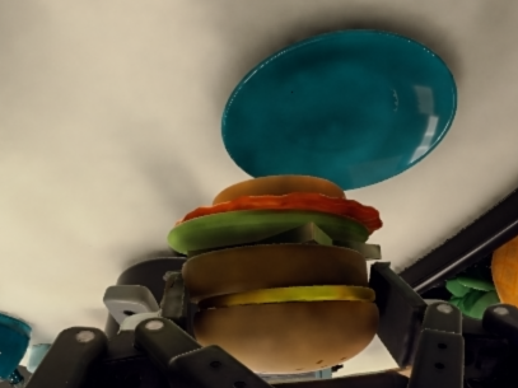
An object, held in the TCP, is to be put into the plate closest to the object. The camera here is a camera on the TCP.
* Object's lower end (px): (278, 196)
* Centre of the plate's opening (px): (342, 129)
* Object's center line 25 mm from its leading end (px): (282, 259)
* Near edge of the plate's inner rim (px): (334, 40)
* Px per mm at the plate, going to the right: 2.4
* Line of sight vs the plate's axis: 52.2°
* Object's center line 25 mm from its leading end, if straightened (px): (283, 255)
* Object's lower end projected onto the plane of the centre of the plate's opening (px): (273, 146)
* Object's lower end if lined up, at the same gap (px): (353, 179)

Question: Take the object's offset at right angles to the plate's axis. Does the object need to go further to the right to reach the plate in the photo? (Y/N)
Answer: Y

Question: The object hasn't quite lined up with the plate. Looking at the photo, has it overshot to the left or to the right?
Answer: It has overshot to the left.

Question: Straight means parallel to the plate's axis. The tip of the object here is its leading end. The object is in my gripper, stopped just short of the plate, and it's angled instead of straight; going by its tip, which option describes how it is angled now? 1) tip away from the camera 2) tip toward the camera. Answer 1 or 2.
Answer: 2

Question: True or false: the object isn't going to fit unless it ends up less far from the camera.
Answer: True

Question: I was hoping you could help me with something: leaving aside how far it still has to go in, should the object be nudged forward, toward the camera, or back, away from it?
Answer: forward

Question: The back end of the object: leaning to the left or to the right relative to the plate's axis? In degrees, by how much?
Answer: Left, 2.8°

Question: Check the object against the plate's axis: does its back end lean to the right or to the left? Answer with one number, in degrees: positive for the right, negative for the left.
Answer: -2.8
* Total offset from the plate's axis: 29.9 mm
